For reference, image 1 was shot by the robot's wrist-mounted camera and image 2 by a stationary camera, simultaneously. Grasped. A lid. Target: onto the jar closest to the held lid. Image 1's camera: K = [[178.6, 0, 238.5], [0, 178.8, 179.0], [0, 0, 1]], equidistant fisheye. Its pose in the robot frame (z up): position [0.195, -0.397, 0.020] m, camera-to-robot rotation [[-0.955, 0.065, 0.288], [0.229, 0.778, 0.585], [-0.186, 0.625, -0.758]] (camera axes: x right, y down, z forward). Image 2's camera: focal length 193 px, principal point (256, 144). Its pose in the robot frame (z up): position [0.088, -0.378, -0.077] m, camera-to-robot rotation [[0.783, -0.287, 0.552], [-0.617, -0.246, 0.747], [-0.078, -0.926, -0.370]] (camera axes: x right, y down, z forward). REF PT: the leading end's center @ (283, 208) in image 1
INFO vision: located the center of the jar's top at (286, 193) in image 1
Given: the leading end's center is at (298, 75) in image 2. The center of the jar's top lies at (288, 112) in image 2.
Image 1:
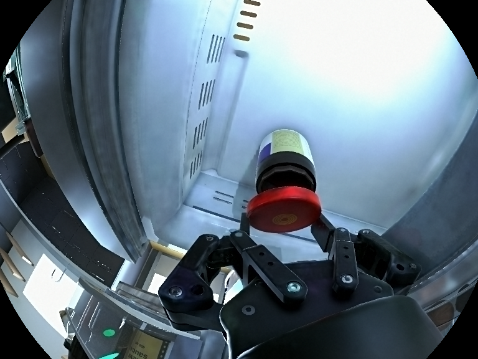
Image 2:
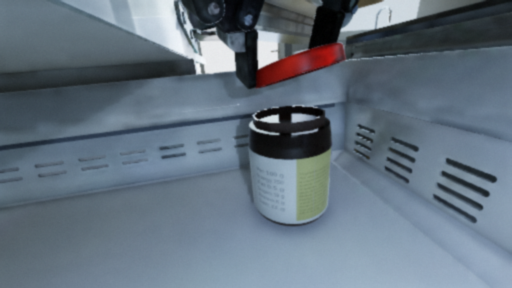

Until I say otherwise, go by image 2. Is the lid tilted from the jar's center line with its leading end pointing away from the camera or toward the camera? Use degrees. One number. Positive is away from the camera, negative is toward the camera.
-5

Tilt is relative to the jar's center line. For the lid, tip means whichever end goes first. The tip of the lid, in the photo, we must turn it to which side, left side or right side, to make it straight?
left

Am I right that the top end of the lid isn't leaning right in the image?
Yes

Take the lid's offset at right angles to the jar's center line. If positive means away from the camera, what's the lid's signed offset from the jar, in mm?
-4 mm

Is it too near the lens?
Yes

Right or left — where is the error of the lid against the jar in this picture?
Right

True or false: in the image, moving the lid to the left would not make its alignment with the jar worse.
True
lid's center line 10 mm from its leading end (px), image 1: (284, 218)
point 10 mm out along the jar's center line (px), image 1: (286, 200)
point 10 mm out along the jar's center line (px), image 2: (287, 100)
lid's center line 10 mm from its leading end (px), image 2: (294, 61)
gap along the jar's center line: 28 mm
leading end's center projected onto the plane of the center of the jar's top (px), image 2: (297, 113)
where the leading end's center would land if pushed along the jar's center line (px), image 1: (283, 187)

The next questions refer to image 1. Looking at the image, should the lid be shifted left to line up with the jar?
No

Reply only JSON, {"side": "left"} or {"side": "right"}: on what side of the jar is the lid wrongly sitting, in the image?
{"side": "left"}
